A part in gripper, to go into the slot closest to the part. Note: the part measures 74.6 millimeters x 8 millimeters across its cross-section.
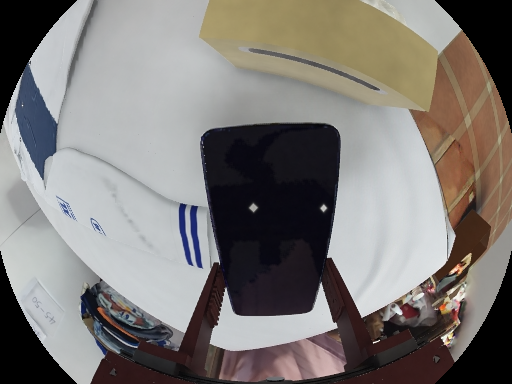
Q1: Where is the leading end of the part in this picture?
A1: (270, 122)
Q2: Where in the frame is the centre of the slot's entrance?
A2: (318, 65)
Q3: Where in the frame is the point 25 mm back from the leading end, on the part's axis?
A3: (272, 170)
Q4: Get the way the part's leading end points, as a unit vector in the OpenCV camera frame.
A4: [-0.06, -0.93, -0.35]
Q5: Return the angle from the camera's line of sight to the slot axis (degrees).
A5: 74.0
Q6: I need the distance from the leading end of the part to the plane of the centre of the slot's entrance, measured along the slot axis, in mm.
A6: 37.4
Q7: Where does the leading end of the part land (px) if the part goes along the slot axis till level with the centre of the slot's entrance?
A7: (286, 53)
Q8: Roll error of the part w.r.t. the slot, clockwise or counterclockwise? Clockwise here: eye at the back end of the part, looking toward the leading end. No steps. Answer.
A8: Clockwise
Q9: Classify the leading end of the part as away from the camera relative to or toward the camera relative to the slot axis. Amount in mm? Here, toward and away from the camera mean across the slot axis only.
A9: 8.6 mm toward
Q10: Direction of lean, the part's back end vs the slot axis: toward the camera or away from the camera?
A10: Toward
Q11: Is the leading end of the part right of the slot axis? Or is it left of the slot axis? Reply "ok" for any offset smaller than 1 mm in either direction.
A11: Left
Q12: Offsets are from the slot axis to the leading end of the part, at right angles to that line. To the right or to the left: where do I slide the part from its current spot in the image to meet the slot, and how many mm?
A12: To the right, 17.0 mm
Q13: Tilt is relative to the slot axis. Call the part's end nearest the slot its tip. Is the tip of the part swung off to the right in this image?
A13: No.
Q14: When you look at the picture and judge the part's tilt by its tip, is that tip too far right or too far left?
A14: The tip is too far left.
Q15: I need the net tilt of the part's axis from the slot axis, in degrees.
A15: 16.7
